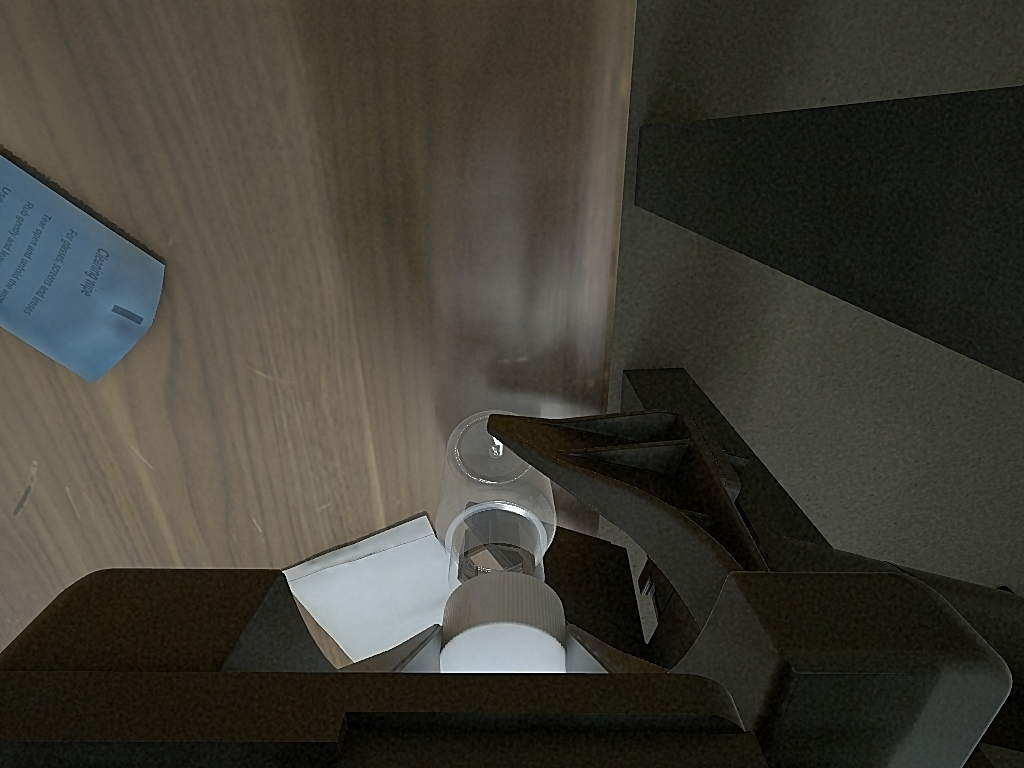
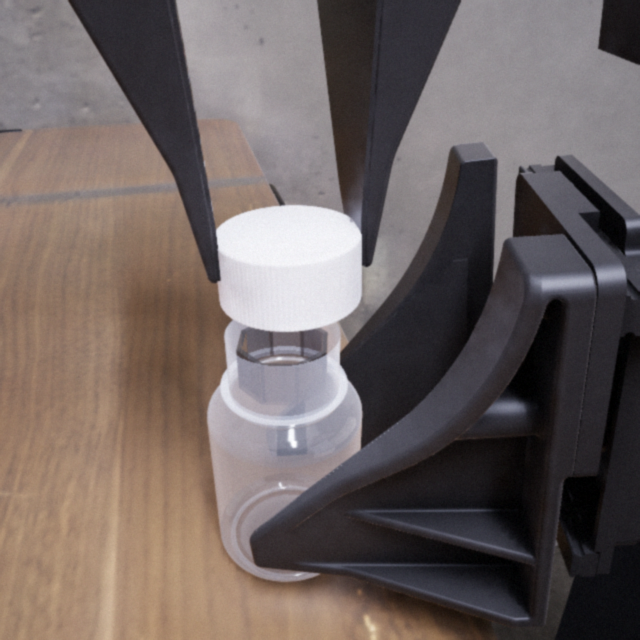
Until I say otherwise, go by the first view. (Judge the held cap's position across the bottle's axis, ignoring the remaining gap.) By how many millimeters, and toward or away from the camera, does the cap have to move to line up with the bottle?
2 mm toward the camera.
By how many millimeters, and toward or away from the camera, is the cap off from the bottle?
2 mm away from the camera.
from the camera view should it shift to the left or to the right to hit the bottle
to the left
